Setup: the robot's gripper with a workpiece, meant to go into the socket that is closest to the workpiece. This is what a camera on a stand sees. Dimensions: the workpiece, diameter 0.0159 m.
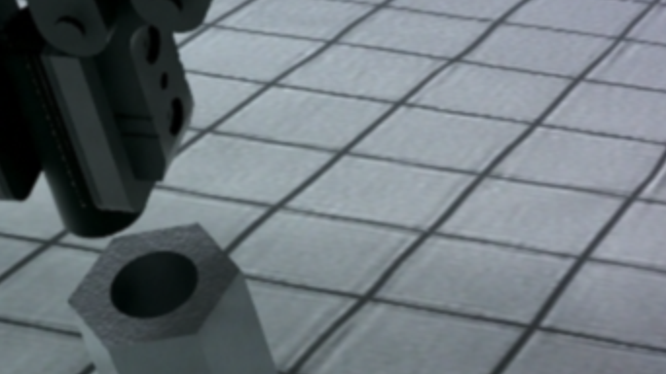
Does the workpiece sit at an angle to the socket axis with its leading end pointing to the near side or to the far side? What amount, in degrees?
1.4° to the near side
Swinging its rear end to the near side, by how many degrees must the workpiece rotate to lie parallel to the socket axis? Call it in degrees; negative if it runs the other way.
1.4
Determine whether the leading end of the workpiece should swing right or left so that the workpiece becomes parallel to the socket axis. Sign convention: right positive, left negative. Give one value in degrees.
0.6
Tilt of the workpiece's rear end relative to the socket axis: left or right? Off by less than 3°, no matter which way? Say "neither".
neither
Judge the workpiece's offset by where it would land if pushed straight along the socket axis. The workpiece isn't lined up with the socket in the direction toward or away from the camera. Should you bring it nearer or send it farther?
Farther
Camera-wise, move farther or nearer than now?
Farther
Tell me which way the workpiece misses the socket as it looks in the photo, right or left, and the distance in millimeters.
Left, 3 millimeters
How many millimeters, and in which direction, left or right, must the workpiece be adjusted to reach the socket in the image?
3 mm, right
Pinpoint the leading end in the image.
(104, 207)
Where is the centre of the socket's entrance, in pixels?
(153, 284)
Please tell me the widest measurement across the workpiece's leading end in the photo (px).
91
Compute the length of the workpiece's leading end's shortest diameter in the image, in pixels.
59
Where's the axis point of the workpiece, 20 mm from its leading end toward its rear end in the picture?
(72, 123)
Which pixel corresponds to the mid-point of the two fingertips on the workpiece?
(70, 138)
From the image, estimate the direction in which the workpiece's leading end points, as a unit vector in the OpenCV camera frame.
[0.21, 0.69, 0.69]
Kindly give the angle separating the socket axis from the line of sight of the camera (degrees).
45.8
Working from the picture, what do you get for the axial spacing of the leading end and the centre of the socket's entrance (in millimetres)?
23
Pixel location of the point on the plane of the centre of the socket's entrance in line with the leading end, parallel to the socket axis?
(139, 296)
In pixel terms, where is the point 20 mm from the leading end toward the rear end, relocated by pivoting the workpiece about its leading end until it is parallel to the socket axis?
(72, 125)
